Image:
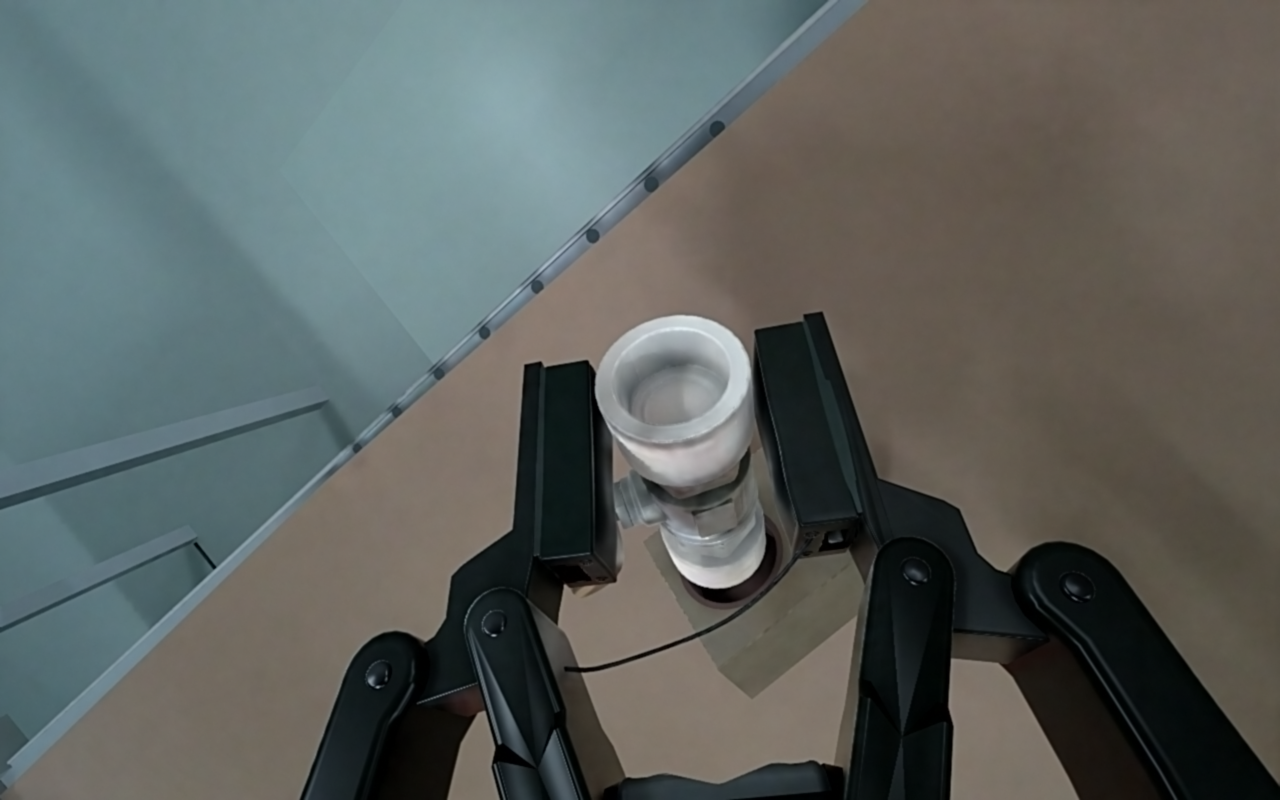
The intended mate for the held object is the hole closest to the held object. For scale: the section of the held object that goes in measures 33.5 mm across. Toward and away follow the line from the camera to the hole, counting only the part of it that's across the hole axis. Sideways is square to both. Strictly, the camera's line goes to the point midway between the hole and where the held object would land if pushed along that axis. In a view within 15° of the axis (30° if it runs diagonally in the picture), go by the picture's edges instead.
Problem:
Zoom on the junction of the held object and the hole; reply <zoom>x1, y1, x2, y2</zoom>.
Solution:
<zoom>410, 260, 890, 740</zoom>
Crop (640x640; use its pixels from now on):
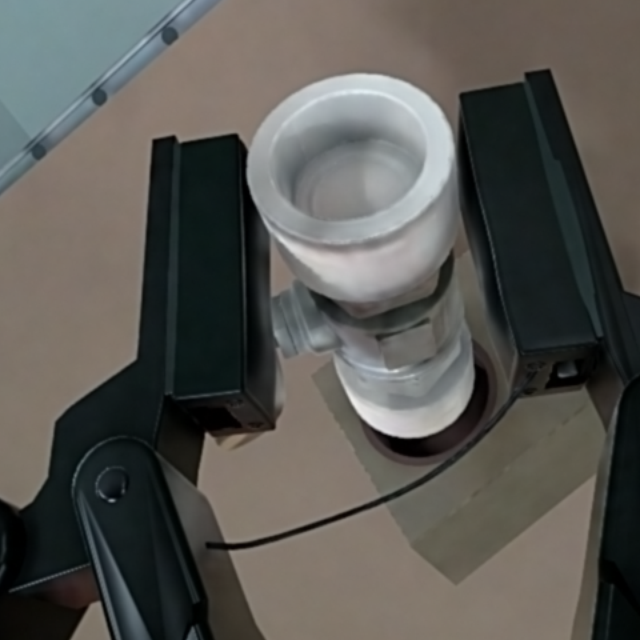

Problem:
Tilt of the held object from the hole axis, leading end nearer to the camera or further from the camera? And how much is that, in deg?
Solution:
further, 17 deg

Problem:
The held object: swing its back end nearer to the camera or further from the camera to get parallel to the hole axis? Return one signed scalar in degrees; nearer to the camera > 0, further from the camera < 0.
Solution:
-17

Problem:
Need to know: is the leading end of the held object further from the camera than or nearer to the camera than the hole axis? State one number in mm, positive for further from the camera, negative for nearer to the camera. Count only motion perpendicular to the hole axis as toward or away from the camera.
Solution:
-0.7

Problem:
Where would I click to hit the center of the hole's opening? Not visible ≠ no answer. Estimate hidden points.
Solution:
[425, 393]

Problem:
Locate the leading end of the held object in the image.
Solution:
[408, 374]

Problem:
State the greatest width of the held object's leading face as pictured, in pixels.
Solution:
128 px

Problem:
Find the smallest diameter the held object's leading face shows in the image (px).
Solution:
123 px

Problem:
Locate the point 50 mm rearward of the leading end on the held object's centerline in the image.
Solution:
[385, 289]

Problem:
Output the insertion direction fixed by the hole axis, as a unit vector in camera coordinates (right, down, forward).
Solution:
[0.47, 0.62, 0.63]

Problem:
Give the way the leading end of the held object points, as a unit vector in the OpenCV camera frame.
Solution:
[0.20, 0.55, 0.81]

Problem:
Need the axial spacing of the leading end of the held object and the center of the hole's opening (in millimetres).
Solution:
12.4 mm

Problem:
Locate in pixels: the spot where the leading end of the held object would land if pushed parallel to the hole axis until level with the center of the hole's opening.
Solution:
[426, 395]

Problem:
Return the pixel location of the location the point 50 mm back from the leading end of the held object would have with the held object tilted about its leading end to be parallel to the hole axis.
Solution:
[321, 268]
